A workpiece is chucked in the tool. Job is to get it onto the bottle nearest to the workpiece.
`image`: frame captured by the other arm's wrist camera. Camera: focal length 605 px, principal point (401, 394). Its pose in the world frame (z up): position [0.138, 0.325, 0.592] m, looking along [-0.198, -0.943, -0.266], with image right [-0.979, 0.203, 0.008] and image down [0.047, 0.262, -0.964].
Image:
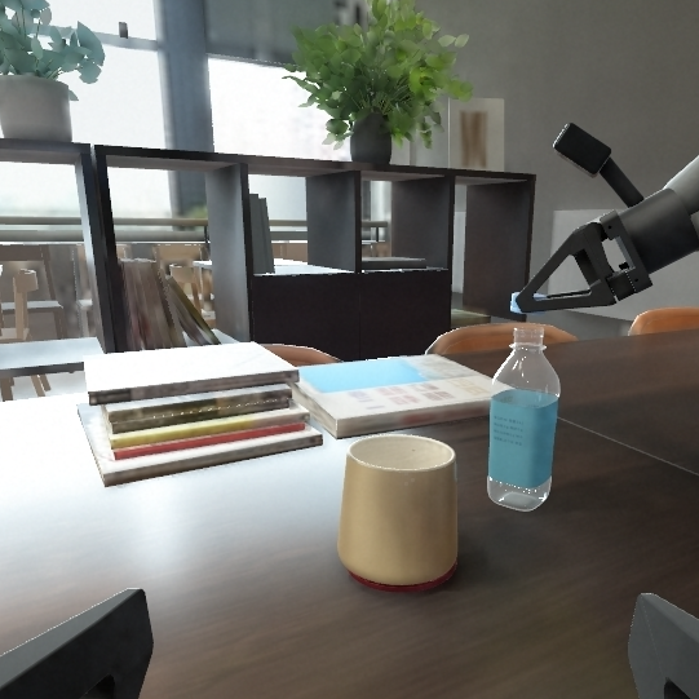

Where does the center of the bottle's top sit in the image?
(529, 328)
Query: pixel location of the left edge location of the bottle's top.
(513, 327)
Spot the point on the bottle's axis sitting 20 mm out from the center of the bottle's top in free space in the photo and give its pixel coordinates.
(530, 305)
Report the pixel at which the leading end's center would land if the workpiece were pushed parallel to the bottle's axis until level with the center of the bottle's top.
(526, 327)
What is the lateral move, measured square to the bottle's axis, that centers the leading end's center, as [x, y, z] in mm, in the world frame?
[0.4, 6.1, 0.0]
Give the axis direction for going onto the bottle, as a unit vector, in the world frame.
[0.00, 0.00, -1.00]
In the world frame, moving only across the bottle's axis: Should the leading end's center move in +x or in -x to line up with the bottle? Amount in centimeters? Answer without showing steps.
0.0 cm
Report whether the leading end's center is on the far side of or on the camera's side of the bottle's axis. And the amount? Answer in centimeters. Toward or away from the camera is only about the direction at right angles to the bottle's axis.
Unclear from this view: somewhere between 0.1 cm to the far side and 3.1 cm to the far side. A closer look or another angle would help.
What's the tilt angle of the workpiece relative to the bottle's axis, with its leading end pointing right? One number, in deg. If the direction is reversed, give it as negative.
-4
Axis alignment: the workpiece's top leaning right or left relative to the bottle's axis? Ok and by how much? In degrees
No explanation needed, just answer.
right, 4°
